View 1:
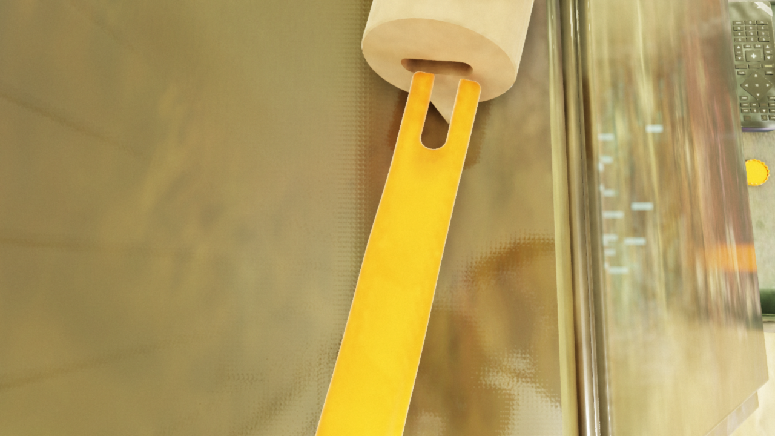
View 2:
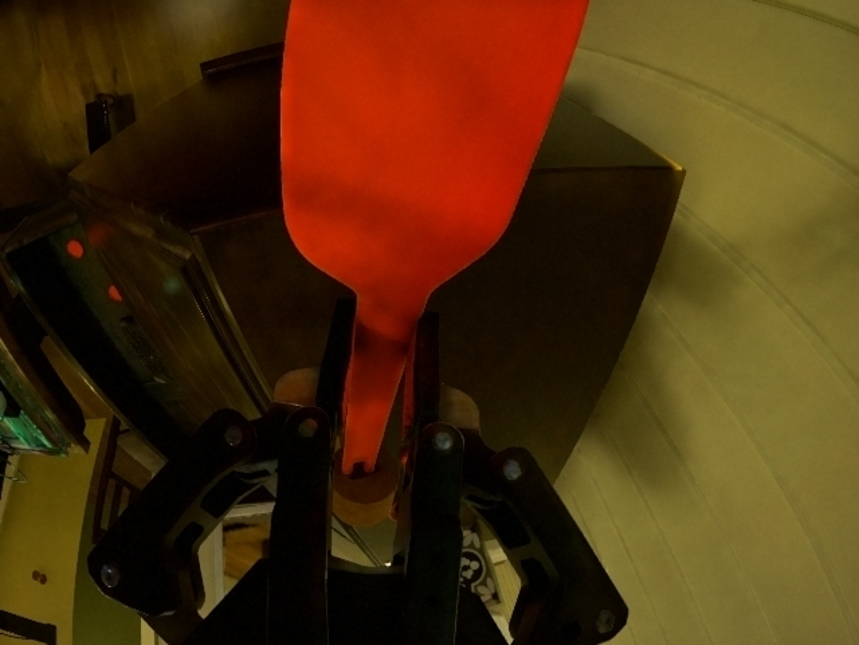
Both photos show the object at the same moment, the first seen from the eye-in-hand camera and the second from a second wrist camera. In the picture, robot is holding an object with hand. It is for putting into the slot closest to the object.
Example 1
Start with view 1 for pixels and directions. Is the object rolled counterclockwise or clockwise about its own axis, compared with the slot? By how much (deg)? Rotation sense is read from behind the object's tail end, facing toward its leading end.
14° clockwise
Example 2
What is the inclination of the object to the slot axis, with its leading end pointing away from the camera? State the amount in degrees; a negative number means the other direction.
9
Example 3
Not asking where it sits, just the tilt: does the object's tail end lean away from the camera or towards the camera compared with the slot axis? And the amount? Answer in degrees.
9° towards
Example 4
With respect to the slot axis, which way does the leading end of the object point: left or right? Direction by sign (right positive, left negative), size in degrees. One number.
0
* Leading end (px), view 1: (447, 78)
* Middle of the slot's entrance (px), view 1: (436, 67)
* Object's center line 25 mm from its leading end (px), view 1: (429, 151)
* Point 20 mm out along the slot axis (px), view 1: (420, 129)
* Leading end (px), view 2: (357, 469)
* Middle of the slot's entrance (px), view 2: (363, 471)
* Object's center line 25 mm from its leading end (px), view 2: (359, 457)
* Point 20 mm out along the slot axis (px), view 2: (365, 456)
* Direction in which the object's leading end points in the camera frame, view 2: [-0.21, 0.62, 0.76]
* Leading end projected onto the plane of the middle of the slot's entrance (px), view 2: (357, 471)
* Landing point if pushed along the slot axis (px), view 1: (449, 70)
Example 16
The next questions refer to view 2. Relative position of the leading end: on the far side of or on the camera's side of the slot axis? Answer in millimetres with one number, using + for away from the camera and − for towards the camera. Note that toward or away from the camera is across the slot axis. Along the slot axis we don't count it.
-1
